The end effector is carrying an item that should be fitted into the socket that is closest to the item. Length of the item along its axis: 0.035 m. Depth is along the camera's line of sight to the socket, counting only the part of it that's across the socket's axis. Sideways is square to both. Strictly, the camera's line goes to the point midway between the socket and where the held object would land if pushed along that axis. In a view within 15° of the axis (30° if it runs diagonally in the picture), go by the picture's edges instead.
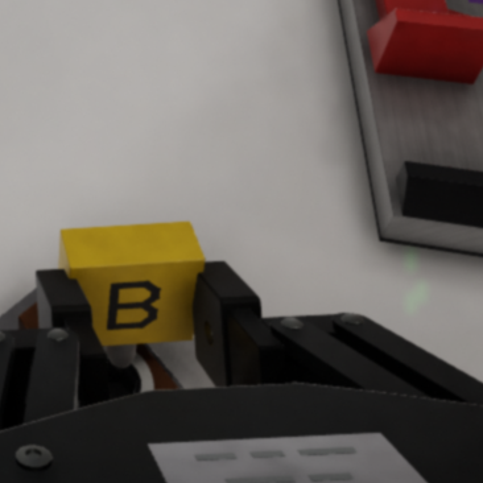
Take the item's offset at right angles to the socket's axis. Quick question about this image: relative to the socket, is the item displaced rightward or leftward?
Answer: It's displaced leftward.
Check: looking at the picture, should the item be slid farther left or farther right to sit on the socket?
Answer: Farther right
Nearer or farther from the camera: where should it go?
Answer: nearer
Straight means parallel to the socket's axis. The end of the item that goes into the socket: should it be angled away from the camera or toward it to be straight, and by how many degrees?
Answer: Away from the camera, 16°
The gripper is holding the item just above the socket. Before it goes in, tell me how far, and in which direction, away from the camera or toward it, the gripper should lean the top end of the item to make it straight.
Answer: 16 degrees, toward the camera
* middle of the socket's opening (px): (119, 380)
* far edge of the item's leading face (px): (121, 347)
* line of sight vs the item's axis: 35 degrees
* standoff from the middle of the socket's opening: 2.1 mm
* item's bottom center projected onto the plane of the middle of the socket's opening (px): (119, 362)
